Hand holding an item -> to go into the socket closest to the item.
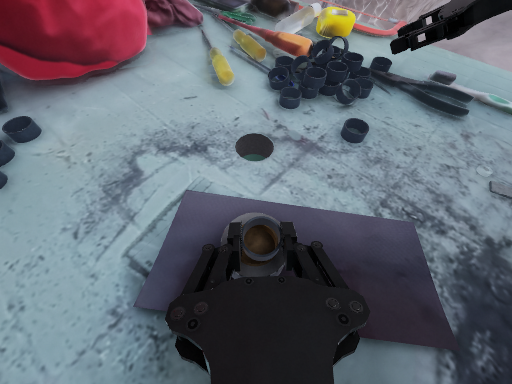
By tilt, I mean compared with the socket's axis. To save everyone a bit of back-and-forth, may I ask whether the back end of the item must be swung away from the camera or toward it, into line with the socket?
Away
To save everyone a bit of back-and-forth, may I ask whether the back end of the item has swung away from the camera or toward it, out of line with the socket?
Toward
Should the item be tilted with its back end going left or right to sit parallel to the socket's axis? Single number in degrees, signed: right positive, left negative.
1
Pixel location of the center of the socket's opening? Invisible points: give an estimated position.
[255, 242]
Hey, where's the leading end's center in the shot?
[260, 241]
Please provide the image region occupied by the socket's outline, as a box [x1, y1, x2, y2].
[234, 223, 276, 264]
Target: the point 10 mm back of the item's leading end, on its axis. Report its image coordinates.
[261, 237]
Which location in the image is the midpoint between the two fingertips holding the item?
[261, 227]
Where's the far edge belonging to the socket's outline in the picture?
[257, 223]
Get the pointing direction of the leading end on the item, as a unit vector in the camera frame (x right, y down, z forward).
[-0.01, 0.46, 0.89]
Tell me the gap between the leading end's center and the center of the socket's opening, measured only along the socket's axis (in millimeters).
3.9 mm
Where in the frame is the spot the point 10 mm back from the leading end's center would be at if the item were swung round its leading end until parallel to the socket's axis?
[261, 235]
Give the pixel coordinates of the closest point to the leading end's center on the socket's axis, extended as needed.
[255, 240]
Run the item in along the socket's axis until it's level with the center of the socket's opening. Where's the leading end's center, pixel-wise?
[260, 243]
